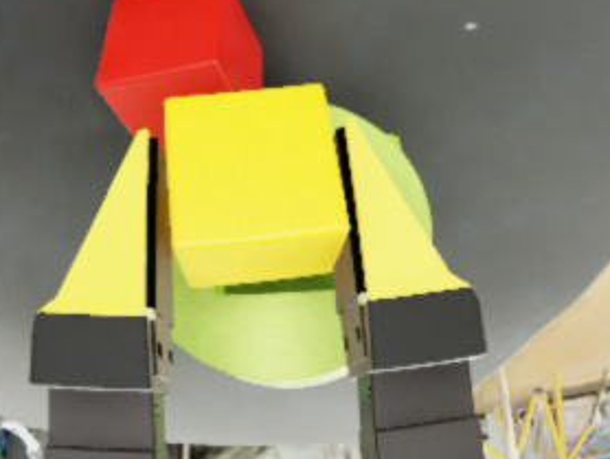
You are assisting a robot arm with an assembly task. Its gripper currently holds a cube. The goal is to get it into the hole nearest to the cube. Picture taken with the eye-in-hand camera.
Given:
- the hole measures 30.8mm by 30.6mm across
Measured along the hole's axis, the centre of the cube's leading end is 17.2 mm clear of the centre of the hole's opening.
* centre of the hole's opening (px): [278, 231]
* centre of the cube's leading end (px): [253, 216]
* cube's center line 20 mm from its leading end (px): [252, 182]
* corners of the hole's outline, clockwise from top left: [214, 175], [339, 167], [348, 288], [213, 295]
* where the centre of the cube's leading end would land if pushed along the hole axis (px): [261, 237]
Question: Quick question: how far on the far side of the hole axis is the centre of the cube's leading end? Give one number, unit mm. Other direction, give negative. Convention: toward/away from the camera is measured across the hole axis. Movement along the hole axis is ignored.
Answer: 0
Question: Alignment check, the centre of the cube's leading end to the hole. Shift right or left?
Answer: right
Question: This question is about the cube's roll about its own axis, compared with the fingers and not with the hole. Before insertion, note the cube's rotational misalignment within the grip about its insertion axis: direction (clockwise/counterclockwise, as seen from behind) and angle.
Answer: Counterclockwise, 6°
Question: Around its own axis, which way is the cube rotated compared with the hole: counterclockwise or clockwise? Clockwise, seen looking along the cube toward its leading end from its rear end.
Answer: counterclockwise
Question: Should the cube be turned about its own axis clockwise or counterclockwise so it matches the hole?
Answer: clockwise
